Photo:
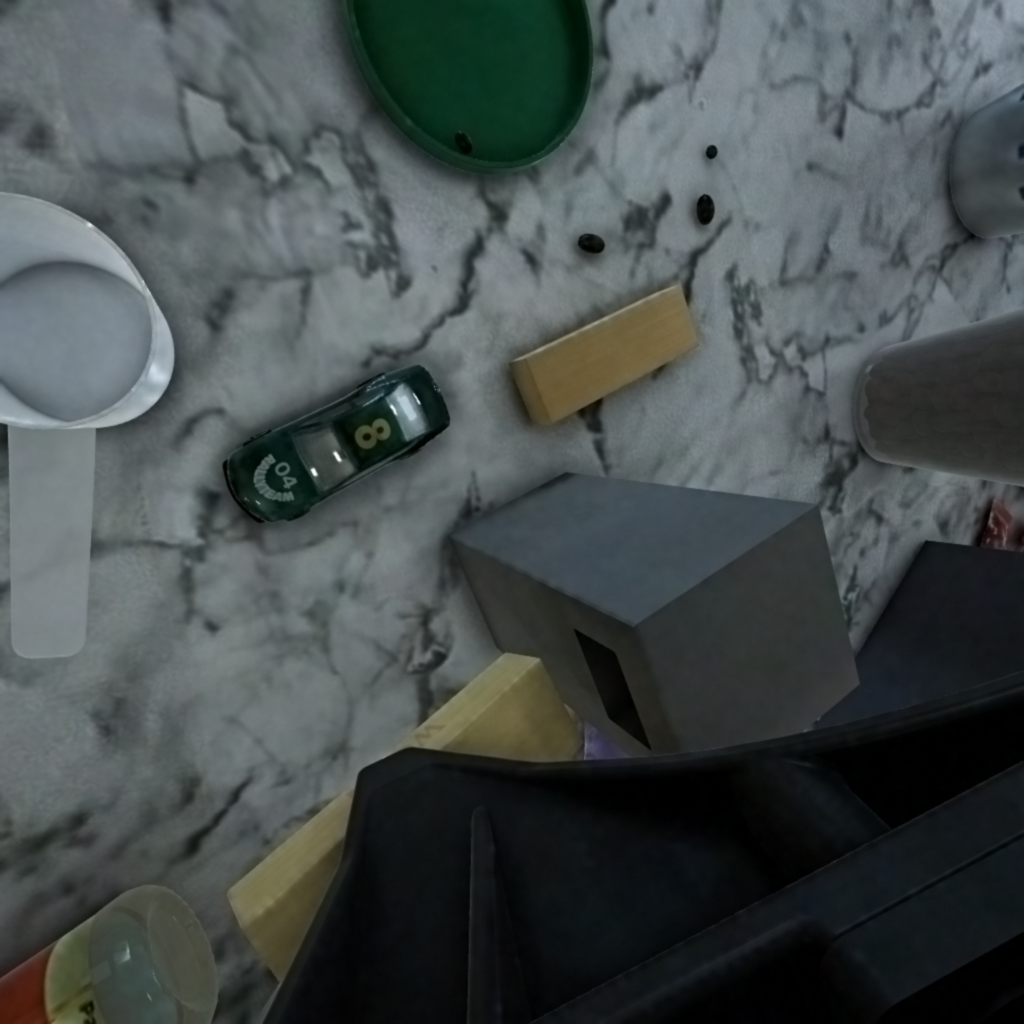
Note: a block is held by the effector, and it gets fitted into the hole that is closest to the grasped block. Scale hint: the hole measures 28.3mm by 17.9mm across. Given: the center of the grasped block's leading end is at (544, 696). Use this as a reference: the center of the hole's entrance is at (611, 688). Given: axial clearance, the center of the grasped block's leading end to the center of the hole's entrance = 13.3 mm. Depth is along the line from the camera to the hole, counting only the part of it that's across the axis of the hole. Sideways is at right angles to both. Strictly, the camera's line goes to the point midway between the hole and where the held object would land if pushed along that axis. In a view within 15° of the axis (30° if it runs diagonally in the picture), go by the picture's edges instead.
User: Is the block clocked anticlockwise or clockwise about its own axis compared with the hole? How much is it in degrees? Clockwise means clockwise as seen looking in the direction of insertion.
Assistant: 7° anticlockwise
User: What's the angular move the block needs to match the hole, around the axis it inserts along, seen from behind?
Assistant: 7 degrees clockwise
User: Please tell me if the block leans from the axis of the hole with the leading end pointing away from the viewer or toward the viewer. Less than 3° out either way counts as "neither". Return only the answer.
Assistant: away
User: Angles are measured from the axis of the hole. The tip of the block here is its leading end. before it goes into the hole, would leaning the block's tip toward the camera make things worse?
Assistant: no
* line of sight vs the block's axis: 65°
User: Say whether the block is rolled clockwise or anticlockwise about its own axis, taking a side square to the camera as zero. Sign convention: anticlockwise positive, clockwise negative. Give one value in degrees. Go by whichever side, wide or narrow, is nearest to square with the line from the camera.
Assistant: -31
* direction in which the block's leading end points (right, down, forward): [0.69, -0.47, 0.54]
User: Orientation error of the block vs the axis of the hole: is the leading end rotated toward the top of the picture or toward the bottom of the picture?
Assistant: up
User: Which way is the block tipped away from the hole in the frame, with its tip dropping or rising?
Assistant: rising
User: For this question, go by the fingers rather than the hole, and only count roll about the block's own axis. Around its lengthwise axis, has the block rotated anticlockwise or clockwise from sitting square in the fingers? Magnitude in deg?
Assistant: 8° anticlockwise
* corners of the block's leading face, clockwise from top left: (505, 651), (540, 657), (585, 742), (547, 730)
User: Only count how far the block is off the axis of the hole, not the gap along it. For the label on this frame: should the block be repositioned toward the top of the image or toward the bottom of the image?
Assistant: Bottom
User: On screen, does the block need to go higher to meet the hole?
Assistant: No
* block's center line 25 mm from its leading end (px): (470, 767)
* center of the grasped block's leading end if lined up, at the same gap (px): (567, 718)
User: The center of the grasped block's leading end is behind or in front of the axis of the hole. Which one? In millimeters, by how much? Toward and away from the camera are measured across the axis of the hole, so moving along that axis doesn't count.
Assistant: 6.9 mm behind
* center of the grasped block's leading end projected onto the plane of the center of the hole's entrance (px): (587, 667)
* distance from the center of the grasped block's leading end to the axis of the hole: 10.0 mm
